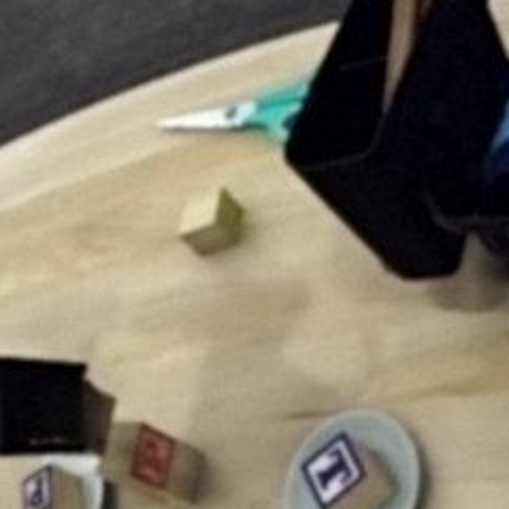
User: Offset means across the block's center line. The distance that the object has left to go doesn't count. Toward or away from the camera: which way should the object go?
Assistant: Toward the camera
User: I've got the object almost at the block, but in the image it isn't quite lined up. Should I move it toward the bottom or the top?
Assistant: bottom
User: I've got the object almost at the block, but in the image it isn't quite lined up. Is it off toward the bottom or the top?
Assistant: top
